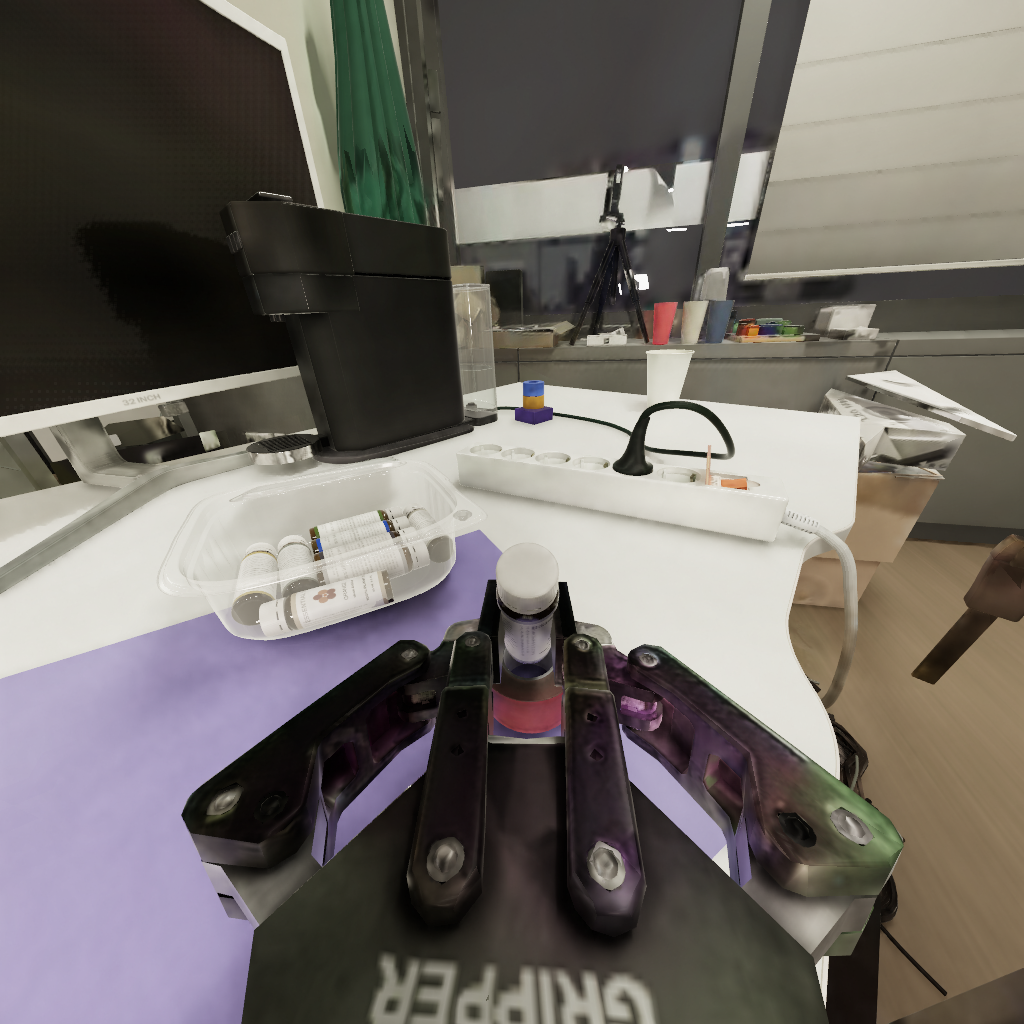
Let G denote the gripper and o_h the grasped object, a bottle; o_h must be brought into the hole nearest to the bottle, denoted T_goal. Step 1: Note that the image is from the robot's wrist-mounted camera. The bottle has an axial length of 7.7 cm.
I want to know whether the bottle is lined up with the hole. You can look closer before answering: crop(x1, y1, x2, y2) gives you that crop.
crop(400, 440, 670, 710)
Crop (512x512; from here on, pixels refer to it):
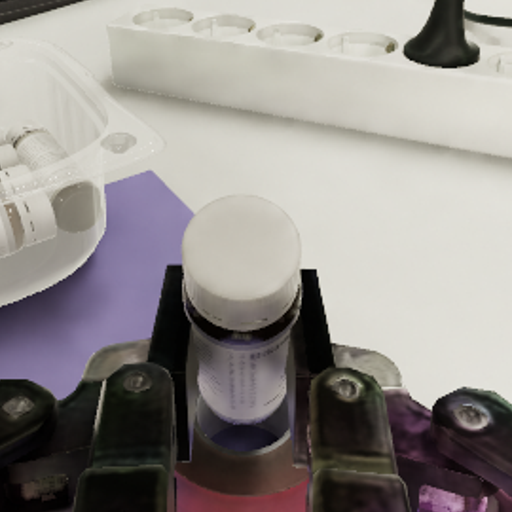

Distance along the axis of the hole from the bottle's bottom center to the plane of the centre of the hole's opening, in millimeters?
8.1 mm

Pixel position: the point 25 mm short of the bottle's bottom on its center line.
[242, 347]

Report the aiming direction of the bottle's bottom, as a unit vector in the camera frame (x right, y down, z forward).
[0.04, 0.60, 0.80]

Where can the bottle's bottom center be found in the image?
[243, 380]

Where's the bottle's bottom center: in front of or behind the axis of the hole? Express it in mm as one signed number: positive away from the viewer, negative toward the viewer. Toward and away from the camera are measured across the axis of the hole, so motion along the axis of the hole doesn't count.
1.7

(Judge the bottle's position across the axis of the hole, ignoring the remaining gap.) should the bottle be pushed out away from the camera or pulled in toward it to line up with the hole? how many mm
pulled in toward the camera, 1.7 mm

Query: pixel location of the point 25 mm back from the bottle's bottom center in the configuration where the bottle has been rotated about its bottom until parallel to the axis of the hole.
[242, 308]

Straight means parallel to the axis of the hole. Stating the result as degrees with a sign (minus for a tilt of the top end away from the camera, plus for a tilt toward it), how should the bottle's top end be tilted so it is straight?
-25°

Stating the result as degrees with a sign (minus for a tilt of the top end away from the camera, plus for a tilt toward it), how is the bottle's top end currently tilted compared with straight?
+25°

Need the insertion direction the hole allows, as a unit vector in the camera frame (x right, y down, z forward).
[0.03, 0.88, 0.48]

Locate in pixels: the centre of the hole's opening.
[245, 406]

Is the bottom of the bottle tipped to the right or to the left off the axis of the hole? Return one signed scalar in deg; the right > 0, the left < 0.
0
